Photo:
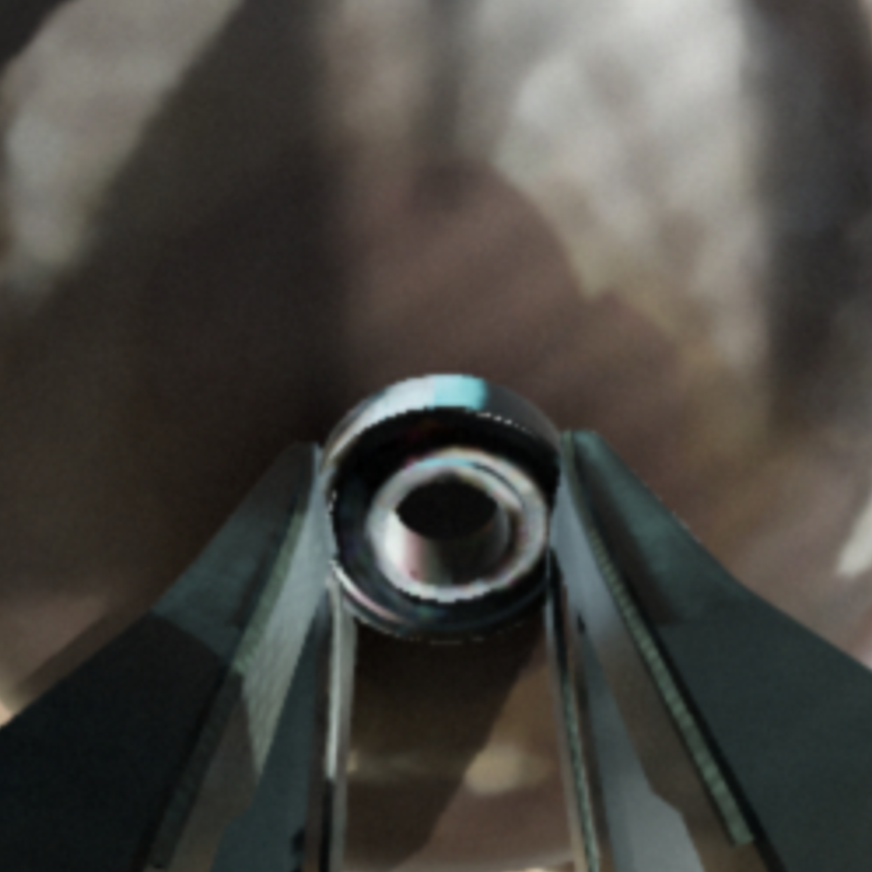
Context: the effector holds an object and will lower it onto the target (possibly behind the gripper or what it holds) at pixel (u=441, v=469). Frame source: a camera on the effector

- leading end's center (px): (444, 493)
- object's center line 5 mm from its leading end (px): (446, 515)
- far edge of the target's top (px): (463, 741)
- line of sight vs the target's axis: 22 degrees
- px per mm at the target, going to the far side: 8.3
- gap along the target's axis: 4 mm
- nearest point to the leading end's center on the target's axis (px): (442, 481)
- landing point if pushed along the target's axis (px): (443, 480)

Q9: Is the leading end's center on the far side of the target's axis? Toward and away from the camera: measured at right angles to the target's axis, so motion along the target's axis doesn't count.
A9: yes

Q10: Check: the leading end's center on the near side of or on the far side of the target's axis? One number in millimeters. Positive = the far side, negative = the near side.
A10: 1

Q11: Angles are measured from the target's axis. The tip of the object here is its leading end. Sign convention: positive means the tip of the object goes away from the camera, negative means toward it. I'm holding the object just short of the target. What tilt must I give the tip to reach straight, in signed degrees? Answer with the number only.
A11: 5

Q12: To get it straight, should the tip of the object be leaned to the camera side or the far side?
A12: Lean it 5° to the far side.

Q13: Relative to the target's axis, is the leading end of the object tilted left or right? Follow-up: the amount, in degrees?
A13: 0 degrees
